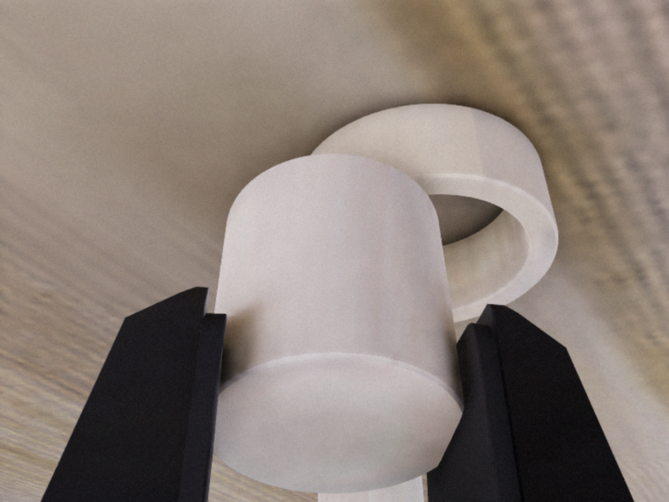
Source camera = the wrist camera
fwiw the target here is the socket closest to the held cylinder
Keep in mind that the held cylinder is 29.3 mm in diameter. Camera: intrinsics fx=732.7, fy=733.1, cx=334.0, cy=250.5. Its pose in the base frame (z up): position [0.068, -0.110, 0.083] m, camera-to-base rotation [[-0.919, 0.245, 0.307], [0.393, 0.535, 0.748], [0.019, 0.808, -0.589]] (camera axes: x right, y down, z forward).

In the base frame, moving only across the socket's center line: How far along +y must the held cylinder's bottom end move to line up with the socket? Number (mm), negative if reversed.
+20.0
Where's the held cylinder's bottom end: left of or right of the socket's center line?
left
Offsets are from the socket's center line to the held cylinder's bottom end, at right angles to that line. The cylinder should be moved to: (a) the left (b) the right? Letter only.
b
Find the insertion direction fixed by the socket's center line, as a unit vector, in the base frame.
[0.00, 0.00, -1.00]
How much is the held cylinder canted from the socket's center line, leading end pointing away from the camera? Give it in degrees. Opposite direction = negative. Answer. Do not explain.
+8
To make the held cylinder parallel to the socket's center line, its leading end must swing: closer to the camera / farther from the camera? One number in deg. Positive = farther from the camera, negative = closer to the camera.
-8
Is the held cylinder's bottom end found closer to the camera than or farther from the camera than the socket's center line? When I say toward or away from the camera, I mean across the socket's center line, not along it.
closer
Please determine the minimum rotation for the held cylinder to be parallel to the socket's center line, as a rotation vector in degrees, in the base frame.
[-8, 2, 0]
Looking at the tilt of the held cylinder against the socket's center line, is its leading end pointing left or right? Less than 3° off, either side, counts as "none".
none
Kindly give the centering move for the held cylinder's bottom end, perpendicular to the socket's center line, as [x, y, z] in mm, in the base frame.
[-7.8, 20.0, 0.0]
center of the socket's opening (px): (425, 263)
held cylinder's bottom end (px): (332, 235)
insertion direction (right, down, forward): [-0.02, -0.81, 0.59]
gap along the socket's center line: 5.9 mm
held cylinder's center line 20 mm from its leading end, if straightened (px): (335, 366)
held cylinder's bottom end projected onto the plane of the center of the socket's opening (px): (332, 203)
